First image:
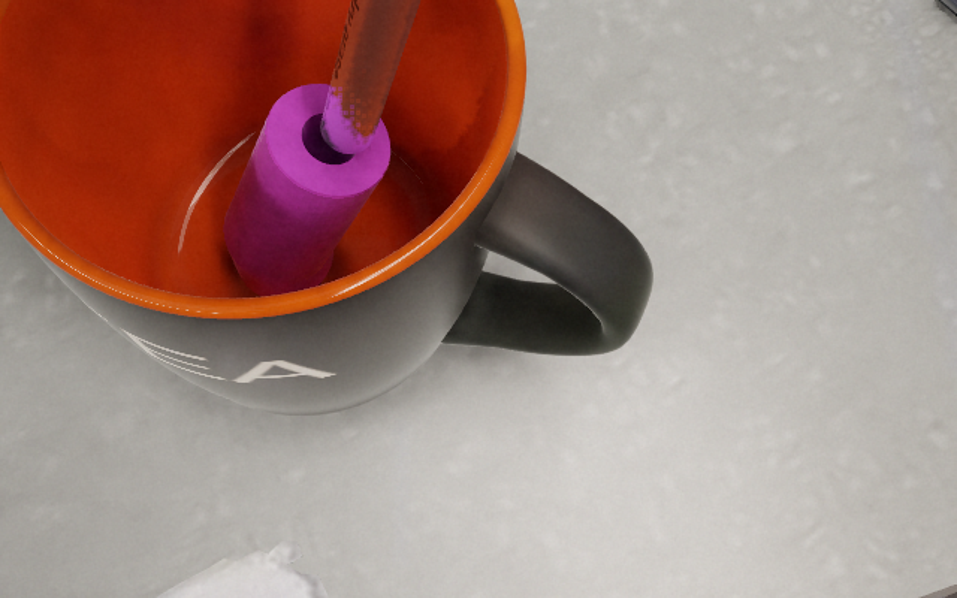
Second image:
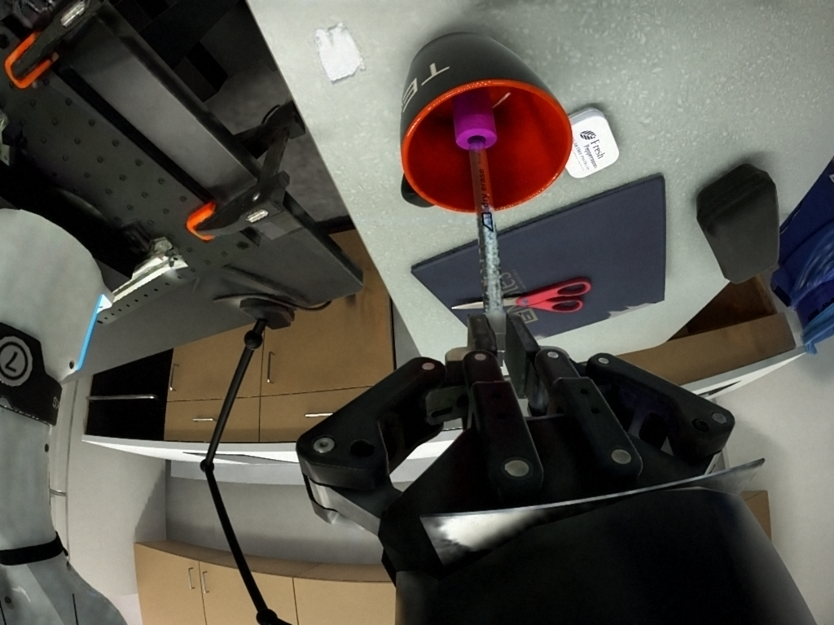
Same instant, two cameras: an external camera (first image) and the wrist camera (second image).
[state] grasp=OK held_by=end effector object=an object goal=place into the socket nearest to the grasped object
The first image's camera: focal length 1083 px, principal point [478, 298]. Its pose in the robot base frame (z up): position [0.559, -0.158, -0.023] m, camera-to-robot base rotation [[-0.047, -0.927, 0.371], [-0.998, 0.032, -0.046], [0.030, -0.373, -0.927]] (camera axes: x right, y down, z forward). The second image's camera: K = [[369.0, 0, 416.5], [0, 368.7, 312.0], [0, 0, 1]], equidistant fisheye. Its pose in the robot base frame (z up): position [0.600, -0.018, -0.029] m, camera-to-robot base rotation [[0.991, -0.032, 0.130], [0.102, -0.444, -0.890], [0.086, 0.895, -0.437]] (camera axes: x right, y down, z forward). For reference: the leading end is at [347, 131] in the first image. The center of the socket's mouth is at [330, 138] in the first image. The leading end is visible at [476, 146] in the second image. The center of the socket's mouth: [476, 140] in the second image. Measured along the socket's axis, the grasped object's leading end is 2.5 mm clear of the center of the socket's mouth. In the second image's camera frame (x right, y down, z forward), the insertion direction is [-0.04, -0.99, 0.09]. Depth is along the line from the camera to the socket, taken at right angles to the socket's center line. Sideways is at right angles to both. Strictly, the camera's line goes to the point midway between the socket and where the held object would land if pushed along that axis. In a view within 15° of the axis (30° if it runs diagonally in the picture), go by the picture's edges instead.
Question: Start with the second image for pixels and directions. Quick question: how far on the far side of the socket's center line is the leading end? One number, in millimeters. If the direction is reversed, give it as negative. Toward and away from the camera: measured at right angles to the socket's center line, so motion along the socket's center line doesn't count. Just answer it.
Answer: 2.5
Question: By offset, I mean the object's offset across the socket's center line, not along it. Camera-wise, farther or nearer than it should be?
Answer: Farther
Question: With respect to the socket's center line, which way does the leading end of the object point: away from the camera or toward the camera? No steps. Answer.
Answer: Away
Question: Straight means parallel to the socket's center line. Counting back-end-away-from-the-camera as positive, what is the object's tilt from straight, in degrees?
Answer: -8 degrees
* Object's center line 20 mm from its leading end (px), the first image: [363, 74]
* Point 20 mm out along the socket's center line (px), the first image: [361, 80]
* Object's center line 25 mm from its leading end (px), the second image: [481, 181]
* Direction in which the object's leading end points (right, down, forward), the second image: [-0.02, -0.97, 0.24]
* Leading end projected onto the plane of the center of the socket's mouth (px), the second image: [476, 142]
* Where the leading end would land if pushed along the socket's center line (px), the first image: [343, 138]
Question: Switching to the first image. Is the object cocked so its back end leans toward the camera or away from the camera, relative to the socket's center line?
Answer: Toward
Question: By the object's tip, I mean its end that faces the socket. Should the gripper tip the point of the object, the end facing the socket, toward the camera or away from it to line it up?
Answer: Toward the camera
